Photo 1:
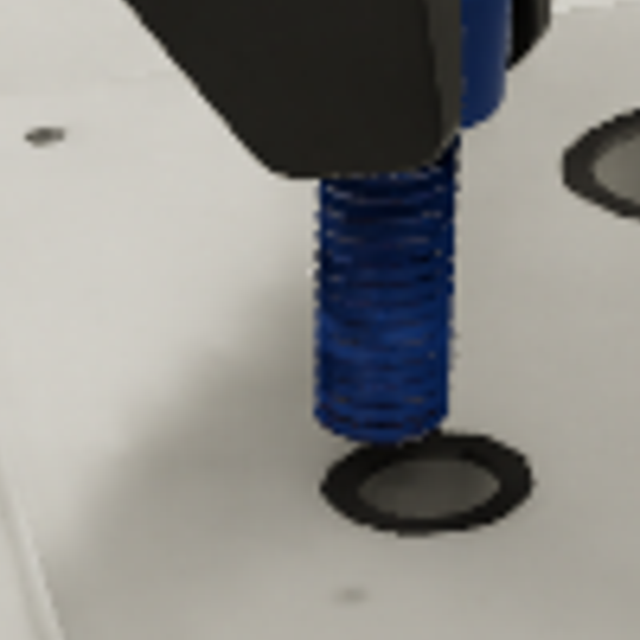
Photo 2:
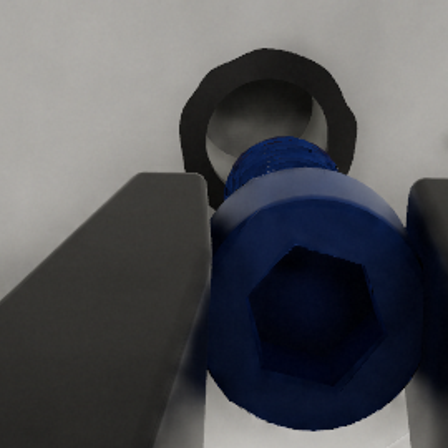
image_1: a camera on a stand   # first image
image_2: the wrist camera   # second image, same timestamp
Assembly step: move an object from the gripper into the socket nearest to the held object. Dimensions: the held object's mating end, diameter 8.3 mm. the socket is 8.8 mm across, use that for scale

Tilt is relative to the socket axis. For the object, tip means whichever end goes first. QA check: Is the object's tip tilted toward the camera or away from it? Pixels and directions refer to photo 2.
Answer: The tip is tilted 5° away from the camera.

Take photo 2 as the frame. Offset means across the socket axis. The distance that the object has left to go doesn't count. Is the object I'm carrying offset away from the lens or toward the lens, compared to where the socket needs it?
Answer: It's offset away from the lens.

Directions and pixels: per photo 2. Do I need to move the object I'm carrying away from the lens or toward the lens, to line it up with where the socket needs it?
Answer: I need to move it toward the lens.

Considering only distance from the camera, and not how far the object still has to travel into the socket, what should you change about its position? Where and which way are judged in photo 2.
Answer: Move it closer to the camera
